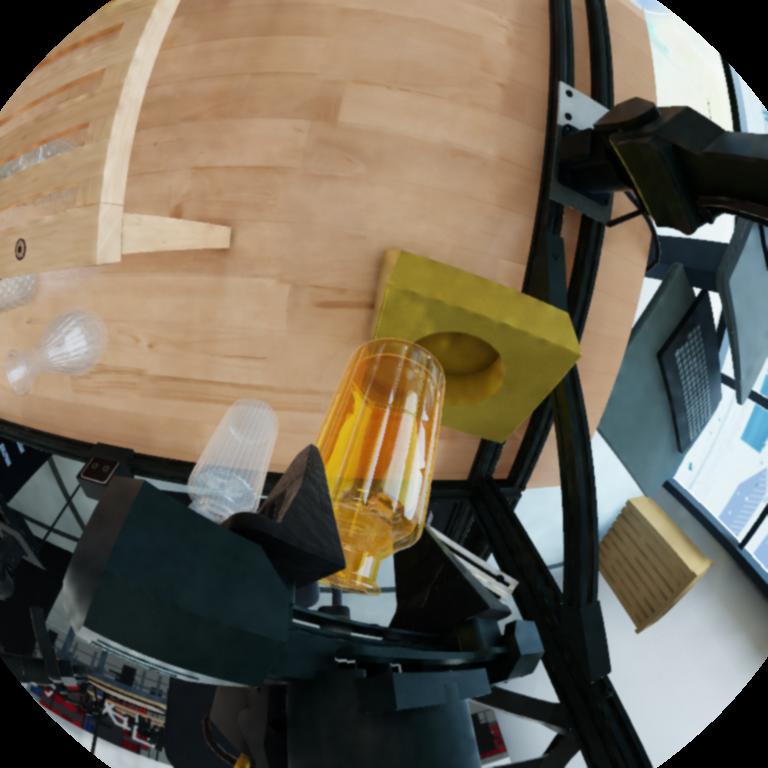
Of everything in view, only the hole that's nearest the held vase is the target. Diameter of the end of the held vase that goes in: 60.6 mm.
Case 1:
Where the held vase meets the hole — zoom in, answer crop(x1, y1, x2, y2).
crop(210, 300, 570, 660)
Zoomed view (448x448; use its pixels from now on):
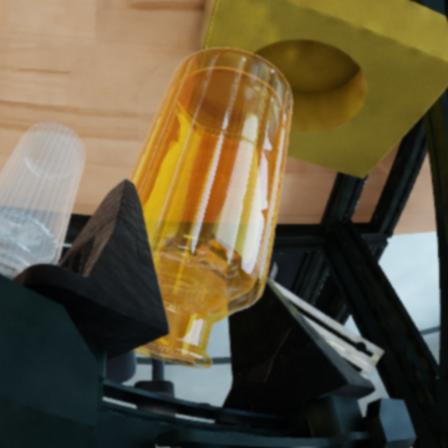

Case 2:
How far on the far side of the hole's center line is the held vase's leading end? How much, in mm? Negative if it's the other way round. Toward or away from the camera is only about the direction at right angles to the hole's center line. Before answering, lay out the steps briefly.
Leading end at [232, 92], hole at [302, 90]
Gap along the axis ≈ 0.8 mm
Pushed straight in, it lands at [232, 90]
Its miss has a component of 13.1 px away from the camera
Scale that way ≈ 1.44 px/mm
Offset = 13.1 / 1.44 = 9.1 mm
Final answer: +9.1

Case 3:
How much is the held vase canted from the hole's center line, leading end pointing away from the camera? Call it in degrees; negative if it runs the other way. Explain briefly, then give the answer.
If it were straight, the held vase would be seen about 47° from end-on
It's seen about 47° from end-on
Its back end leans 47 - 47 = 0°
Final answer: 0

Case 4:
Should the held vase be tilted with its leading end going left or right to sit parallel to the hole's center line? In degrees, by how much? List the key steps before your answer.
Leading end at [232, 92]
50 mm back along its center line: [209, 177]
If it were straight, that would be at [209, 178]
The difference has a component of 0.1 px left
At about 2.4 px/mm, that's 0.1 / 2.4 = 0.0 mm
Its back end leans asin(0.0 / 50) = 0° that way
Final answer: 0°

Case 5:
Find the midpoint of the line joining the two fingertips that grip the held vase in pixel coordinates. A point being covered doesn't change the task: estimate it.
[188, 226]

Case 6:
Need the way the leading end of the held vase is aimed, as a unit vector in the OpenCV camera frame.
[0.22, -0.73, 0.65]
